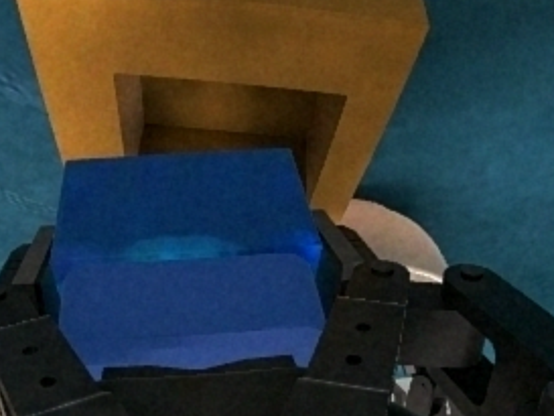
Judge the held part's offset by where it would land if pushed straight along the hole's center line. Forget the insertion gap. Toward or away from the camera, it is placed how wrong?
Too far away from the camera
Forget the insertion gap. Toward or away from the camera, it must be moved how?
Toward the camera
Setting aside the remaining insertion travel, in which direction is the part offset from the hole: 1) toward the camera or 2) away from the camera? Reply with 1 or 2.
2
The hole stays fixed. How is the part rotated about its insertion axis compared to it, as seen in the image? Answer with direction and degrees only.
counterclockwise 2 degrees
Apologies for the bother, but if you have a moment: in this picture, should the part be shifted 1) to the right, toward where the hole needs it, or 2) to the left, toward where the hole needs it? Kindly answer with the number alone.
1
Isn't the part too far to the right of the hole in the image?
No
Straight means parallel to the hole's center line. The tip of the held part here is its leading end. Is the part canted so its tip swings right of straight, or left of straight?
Left
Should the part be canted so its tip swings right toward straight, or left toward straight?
Right
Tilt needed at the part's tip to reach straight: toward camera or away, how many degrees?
Toward, 19°
